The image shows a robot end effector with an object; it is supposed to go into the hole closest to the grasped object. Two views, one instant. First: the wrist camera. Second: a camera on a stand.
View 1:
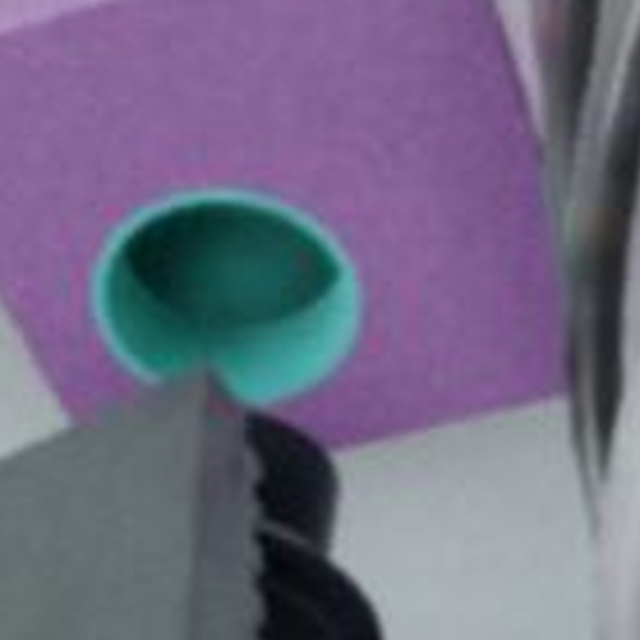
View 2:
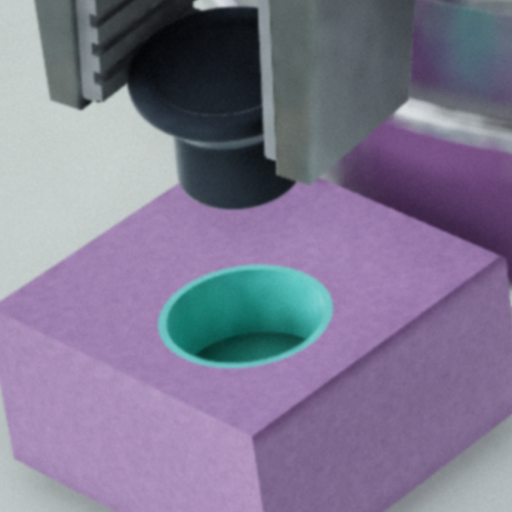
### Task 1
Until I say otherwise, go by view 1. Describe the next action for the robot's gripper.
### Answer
Swing the object's rear end 2° right and 6° toward the camera, pivoting on its leading end. Shift the object 2.2 mm left. Then guide it straight in.
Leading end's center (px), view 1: (235, 479)
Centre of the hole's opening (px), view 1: (226, 303)
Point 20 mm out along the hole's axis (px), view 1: (208, 458)
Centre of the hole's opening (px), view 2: (245, 315)
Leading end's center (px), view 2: (241, 169)
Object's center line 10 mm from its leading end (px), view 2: (231, 108)
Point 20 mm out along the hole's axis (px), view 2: (226, 188)
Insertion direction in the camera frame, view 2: [0.08, 0.82, 0.57]
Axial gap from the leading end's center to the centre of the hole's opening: 22.2 mm
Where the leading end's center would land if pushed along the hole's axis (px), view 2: (261, 310)
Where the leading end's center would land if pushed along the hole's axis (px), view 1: (252, 305)
